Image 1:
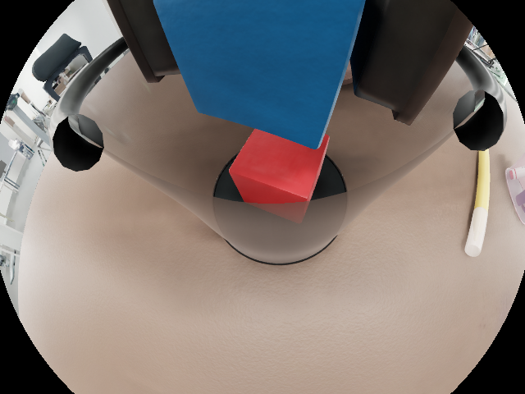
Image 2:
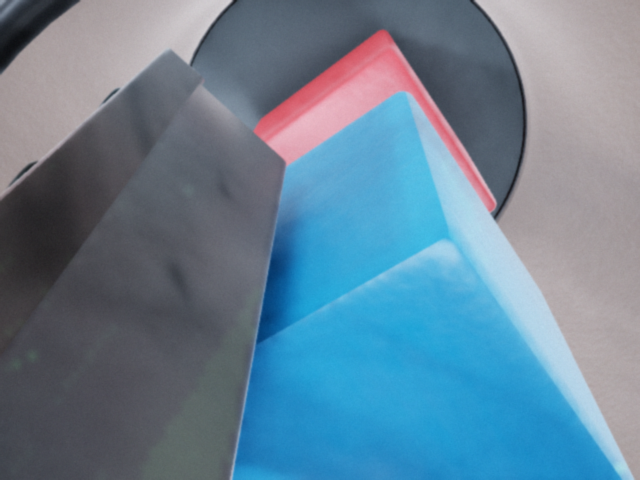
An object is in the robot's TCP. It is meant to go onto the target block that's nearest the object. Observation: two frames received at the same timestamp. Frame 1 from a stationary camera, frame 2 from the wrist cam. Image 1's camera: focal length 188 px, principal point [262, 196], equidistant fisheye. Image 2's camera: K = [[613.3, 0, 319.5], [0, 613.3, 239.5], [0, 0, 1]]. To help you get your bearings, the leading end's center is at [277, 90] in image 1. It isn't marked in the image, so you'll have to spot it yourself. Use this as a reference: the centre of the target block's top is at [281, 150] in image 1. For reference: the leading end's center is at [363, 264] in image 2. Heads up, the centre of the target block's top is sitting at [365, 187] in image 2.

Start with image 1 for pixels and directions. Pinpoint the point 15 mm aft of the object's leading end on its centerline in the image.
[277, 46]
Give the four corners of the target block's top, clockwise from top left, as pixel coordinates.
[261, 115], [330, 134], [308, 199], [226, 170]
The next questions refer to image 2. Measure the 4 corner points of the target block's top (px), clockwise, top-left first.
[228, 165], [392, 44], [501, 208], [342, 305]
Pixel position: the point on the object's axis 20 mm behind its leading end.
[368, 364]
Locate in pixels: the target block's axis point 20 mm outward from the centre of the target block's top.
[367, 230]
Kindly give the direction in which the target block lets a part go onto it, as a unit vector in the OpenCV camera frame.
[0.06, -0.40, 0.91]
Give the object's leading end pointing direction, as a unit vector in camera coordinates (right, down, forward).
[0.03, -0.49, 0.87]
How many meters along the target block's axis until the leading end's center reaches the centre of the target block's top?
0.0306 m
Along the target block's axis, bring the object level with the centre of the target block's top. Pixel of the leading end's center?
[361, 188]
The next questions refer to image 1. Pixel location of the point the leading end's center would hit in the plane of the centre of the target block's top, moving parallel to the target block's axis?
[280, 151]
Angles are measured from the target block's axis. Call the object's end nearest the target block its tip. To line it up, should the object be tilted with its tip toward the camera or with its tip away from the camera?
Tilt it 4° with its tip toward the camera.
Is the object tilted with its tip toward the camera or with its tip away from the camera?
It's tilted 4° with its tip away from the camera.
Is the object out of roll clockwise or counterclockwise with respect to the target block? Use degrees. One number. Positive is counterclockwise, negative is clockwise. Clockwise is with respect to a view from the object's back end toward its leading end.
-1
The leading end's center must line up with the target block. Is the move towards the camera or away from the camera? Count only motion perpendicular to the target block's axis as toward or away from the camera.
away
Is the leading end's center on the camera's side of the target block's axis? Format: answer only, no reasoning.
yes
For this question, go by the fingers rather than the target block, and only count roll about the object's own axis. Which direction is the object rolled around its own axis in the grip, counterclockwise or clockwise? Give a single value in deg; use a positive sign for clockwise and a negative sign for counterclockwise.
10
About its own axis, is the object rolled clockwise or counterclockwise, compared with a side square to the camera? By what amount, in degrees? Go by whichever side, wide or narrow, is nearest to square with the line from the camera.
22° clockwise
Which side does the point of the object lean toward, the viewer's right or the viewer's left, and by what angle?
The viewer's left, 4°
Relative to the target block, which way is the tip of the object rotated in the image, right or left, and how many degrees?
Left, 4 degrees
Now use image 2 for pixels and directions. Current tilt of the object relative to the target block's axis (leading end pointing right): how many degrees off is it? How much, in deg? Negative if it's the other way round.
-1
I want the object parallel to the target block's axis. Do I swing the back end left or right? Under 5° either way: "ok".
ok
